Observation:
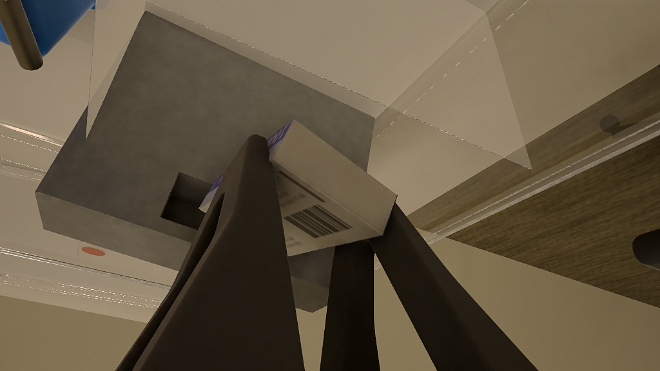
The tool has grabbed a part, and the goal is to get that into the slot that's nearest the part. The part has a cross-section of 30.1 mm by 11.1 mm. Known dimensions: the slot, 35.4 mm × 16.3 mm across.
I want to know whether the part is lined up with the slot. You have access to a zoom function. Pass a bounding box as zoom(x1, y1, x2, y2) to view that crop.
zoom(100, 41, 430, 371)
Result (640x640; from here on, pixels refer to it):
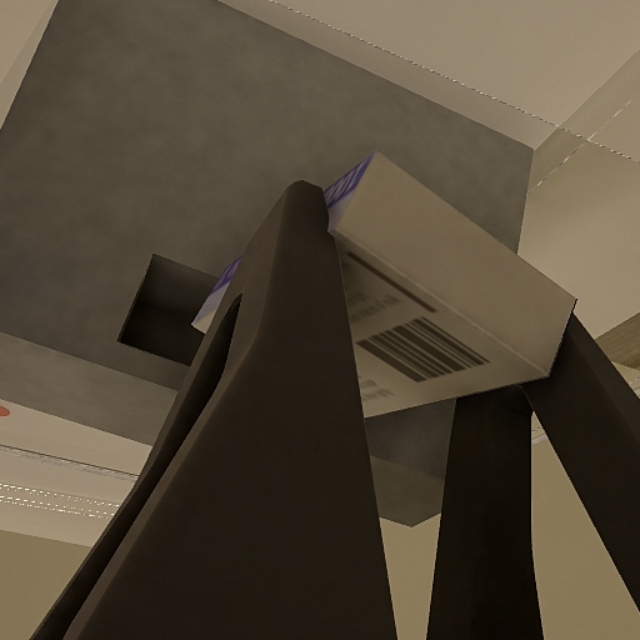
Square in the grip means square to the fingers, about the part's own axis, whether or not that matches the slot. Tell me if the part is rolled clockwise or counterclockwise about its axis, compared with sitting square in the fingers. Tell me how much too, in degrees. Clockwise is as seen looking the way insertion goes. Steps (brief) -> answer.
Across its leading end, its midline runs from [208, 296] to [364, 393]
Square in the fingers, that would run from [198, 318] to [371, 371]
So it's rolled about 15° clockwise
So: Clockwise, 15°
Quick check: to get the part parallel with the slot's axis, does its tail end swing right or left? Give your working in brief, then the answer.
Leading end at [289, 346]
50 mm back along its center line: [451, 272]
If it were straight, that would be at [411, 191]
The difference has a component of 45.1 px right
At about 8.19 px/mm, that's 45.1 / 8.19 = 5.5 mm
Its tail end leans asin(5.5 / 50) = 6° that way, so its leading end points left
So: Left
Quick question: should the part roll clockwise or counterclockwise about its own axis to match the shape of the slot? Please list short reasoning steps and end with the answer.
Across its leading end, its midline runs from [208, 296] to [364, 393]
Matched to the slot, that would run from [201, 309] to [369, 380]
So it's rolled about 9° clockwise
So: Counterclockwise
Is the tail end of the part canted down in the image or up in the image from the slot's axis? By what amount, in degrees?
Down, 10°
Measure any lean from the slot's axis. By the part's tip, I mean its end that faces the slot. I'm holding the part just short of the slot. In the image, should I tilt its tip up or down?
Down
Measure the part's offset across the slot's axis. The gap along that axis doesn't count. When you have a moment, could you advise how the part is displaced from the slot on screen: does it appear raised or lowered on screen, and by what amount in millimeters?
Lowered, 2.2 mm
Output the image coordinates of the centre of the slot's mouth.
[243, 334]
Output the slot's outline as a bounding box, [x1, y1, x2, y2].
[116, 253, 354, 415]
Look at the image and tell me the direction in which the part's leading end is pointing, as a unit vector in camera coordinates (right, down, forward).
[-0.52, 0.23, 0.82]
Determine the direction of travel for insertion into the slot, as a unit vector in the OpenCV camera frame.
[-0.43, 0.42, 0.80]
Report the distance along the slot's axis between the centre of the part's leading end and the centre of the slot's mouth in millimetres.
3.5 mm
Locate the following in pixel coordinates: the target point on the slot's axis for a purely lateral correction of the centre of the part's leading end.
[248, 326]
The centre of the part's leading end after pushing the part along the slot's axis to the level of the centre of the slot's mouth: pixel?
[283, 354]
